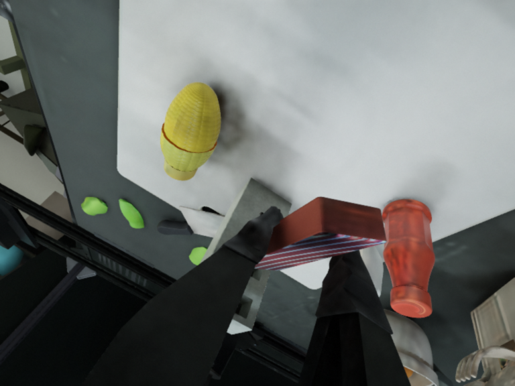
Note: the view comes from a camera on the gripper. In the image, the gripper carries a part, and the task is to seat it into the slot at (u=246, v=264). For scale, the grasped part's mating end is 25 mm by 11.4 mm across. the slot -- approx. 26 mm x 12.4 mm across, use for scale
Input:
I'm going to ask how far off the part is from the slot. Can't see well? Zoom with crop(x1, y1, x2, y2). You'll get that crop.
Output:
crop(160, 80, 430, 350)
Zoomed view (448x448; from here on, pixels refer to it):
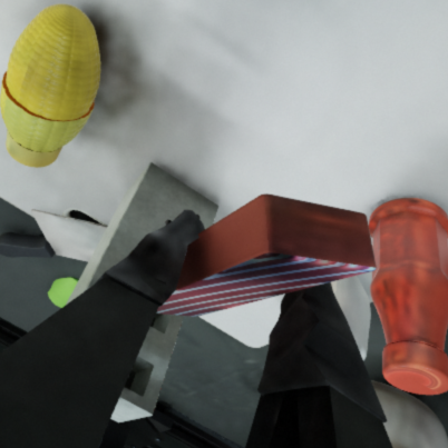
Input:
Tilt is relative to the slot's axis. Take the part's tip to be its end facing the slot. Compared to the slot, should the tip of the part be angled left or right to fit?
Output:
Left.
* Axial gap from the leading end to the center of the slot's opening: 36 mm
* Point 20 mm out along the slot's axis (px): [165, 290]
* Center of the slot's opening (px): [143, 305]
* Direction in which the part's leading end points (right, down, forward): [-0.38, 0.38, 0.85]
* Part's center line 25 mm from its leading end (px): [197, 283]
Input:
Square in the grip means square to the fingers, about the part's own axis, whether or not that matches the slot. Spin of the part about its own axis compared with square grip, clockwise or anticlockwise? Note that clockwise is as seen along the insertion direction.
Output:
Anticlockwise
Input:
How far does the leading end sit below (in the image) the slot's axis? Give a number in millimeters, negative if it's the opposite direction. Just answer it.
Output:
9
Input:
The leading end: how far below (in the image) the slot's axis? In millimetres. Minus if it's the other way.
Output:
9
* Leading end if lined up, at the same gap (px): [186, 276]
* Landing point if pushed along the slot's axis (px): [122, 324]
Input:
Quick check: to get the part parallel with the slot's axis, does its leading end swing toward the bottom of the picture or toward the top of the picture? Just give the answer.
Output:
Down
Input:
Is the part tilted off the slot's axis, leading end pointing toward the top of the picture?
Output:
Yes
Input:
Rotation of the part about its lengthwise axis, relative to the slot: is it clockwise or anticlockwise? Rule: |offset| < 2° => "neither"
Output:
Anticlockwise
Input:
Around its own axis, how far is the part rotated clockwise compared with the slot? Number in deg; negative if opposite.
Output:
-24
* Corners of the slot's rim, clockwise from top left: [122, 278], [173, 308], [164, 334], [111, 303]
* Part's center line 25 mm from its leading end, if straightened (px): [203, 270]
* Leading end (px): [163, 296]
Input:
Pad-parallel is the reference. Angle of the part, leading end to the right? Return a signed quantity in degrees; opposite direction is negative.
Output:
-6
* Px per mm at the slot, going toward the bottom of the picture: 2.4
